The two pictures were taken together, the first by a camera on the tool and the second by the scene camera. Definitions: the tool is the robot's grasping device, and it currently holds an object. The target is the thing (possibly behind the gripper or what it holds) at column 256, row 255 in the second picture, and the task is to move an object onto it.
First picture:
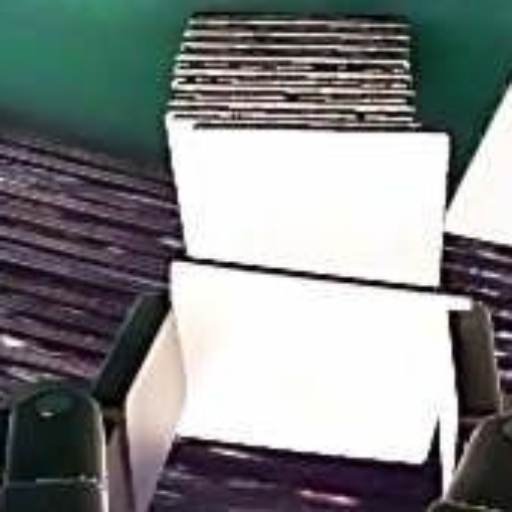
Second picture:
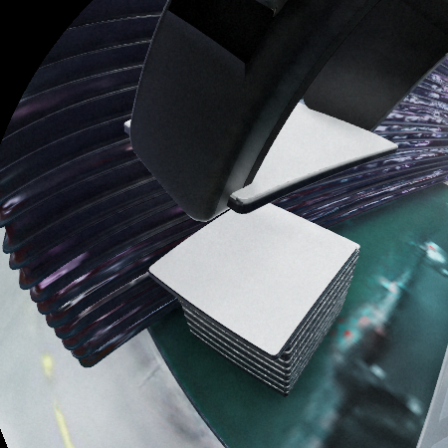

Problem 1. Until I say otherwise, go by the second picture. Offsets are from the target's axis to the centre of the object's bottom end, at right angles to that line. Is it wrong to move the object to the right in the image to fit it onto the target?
No
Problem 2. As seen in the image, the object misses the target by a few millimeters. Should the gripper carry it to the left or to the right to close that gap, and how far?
To the right, 1.0 mm
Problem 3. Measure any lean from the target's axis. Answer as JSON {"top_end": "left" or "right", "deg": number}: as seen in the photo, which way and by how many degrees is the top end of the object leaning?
{"top_end": "right", "deg": 1.6}
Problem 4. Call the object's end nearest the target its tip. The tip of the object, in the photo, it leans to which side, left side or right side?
left
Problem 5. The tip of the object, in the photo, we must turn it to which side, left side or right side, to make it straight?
right
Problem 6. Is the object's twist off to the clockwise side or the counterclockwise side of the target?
clockwise
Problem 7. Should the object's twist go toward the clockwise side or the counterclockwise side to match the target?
counterclockwise
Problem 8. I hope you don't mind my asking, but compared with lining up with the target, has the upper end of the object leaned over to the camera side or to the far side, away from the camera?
Camera side
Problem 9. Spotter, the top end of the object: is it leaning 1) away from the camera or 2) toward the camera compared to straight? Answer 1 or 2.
2
